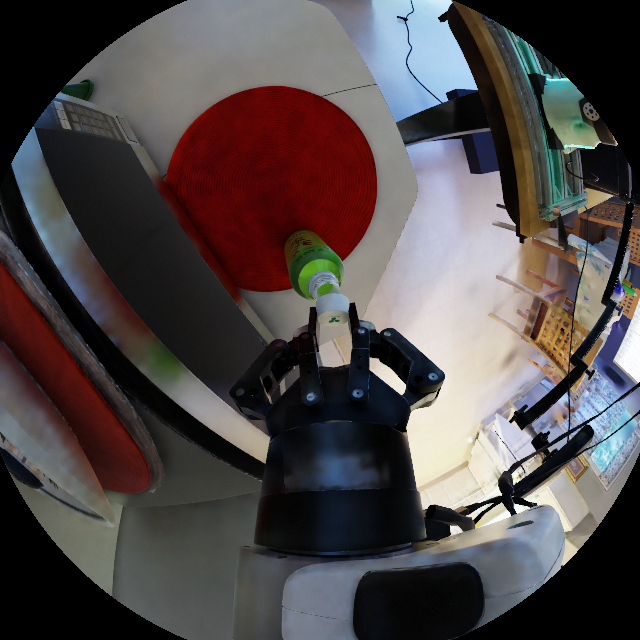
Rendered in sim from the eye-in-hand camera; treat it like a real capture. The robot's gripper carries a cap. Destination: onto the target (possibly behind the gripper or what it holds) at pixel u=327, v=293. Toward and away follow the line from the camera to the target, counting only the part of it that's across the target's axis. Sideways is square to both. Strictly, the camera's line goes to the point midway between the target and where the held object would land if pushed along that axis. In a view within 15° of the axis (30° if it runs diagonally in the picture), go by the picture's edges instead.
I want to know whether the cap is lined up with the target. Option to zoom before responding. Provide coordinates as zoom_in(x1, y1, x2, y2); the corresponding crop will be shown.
zoom_in(290, 250, 390, 350)
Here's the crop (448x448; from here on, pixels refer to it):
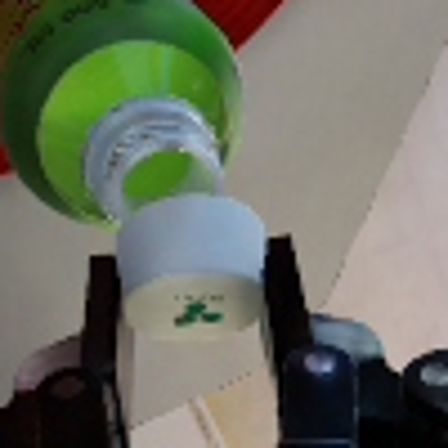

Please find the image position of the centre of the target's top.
(167, 194)

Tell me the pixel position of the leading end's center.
(189, 233)

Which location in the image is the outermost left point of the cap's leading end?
(118, 248)

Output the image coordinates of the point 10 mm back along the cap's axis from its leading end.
(193, 277)

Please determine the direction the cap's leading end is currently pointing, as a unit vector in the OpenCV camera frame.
[-0.04, -0.88, 0.47]

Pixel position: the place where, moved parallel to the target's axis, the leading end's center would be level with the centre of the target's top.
(169, 195)

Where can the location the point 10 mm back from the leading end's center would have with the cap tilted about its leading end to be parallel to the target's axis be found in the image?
(201, 256)

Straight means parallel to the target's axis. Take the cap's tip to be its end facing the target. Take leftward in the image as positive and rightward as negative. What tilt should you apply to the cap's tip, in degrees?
19°

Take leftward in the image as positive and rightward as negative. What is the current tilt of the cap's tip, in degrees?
-19°

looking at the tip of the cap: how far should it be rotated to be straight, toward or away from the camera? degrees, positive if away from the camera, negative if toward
+27°

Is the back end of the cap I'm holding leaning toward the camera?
No.

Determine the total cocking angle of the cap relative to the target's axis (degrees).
33
